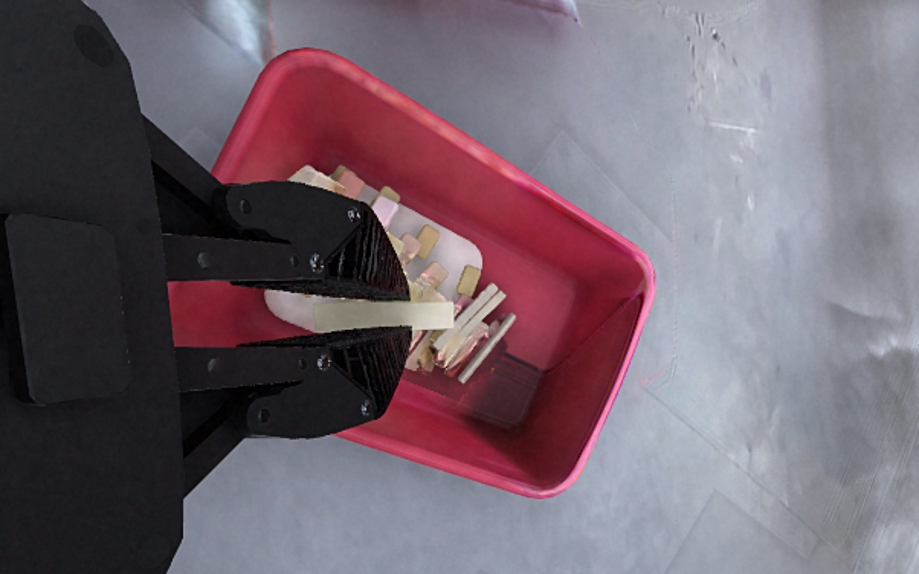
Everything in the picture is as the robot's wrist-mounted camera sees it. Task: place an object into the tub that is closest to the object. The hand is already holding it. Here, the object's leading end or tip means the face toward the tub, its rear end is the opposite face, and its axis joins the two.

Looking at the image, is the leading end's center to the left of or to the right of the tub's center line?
left

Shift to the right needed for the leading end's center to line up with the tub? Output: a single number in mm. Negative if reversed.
25

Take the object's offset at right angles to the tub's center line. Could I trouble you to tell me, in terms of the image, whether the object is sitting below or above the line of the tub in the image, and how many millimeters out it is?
Below, 5 mm

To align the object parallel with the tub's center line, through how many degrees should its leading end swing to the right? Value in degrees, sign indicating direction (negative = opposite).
1

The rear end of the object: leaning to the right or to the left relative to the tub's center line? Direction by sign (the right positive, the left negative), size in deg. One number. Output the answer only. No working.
1

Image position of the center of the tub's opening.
[450, 304]

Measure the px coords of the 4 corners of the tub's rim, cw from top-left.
[296, 40], [661, 269], [562, 497], [136, 355]

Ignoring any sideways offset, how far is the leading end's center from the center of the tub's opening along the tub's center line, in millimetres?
Can't tell exactly when looking along the axis: about 0 to 15 mm. A look from the side would settle it.

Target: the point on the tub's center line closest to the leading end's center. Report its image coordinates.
[451, 304]

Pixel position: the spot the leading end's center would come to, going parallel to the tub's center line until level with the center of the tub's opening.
[387, 316]
